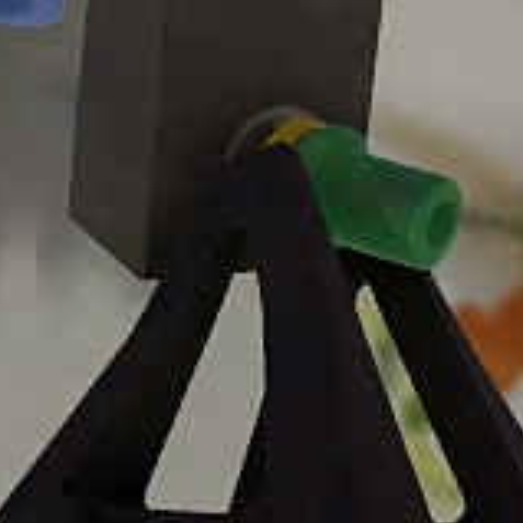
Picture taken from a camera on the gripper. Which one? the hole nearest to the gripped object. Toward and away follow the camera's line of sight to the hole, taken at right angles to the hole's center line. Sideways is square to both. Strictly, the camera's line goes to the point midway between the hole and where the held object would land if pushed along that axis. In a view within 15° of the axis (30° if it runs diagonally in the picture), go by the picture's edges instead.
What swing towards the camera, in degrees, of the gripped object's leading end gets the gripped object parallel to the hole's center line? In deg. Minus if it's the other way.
-15
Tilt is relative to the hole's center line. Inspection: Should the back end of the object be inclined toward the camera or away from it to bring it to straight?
The back end should be inclined 15° toward the camera.
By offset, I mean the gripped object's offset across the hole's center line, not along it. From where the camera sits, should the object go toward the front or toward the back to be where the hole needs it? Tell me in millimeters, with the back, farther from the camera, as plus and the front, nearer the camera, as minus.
+6 mm
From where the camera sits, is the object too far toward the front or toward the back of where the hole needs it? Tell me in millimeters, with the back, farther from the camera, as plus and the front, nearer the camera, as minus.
-6 mm
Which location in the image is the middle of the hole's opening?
(280, 173)
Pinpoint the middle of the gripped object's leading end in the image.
(290, 178)
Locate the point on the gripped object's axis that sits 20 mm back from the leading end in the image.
(381, 207)
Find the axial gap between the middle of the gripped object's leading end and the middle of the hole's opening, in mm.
12
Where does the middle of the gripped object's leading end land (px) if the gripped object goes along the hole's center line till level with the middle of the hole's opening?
(256, 164)
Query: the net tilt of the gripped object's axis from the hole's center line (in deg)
15
